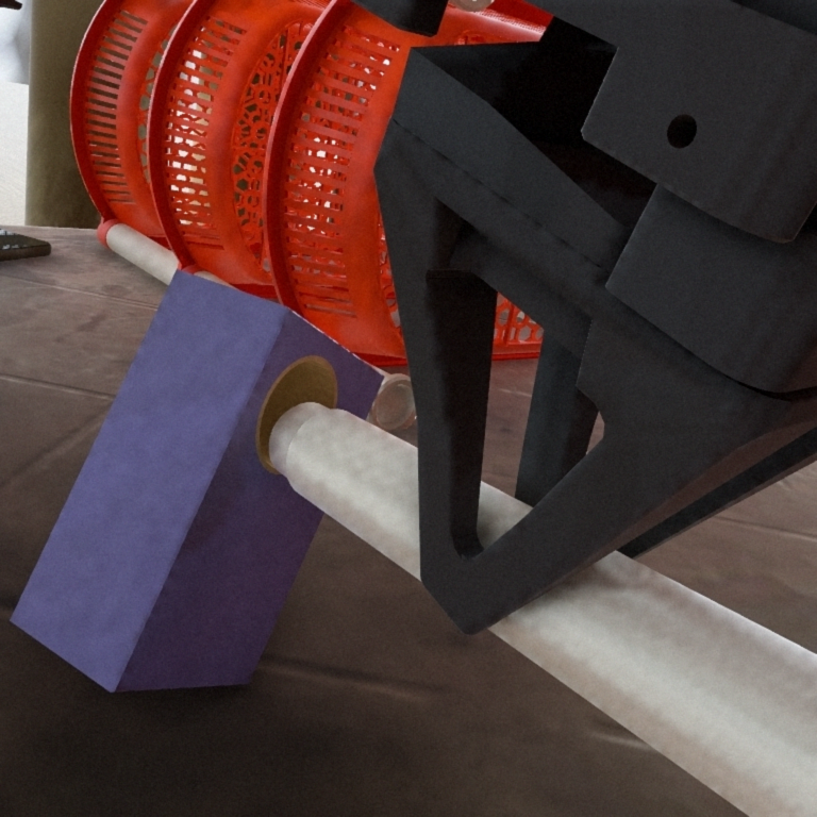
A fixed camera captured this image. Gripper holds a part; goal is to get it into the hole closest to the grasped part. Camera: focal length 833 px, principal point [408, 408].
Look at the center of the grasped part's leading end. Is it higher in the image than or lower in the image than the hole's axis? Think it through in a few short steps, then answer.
Leading end at [300, 438], hole at [298, 415]
Gap along the axis ≈ 4.3 mm
Pushed straight in, it lands at [287, 432]
Its miss has a component of 20.2 px toward the bottom of the picture
Scale that way ≈ 4.11 px/mm
Offset = 20.2 / 4.11 = 4.9 mm
Answer: Lower

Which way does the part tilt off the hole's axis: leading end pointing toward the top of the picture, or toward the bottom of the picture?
Up

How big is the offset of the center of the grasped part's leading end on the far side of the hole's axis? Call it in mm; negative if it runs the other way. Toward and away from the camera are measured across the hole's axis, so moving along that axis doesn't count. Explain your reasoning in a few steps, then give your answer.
Leading end at [300, 438], hole at [298, 415]
Gap along the axis ≈ 4.3 mm
Pushed straight in, it lands at [287, 432]
Its miss has a component of 3.9 px to the near side
Scale that way ≈ 2.32 px/mm
Offset = 3.9 / 2.32 = 1.7 mm
Answer: -1.7

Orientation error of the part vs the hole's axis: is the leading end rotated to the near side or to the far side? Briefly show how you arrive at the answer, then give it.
If it were straight, the part would be seen about 57° from end-on
It's seen about 40° from end-on
Its tail end leans 57 - 40 = 17° to the near side, so its leading end points to the far side
Answer: Far side

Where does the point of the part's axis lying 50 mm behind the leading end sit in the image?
[440, 523]

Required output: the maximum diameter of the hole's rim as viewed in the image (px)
115 px

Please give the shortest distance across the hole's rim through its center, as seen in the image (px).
65 px

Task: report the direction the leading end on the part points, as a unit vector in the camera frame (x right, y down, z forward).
[-0.64, -0.31, 0.70]

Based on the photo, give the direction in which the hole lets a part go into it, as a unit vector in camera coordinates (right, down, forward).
[-0.83, -0.32, 0.46]
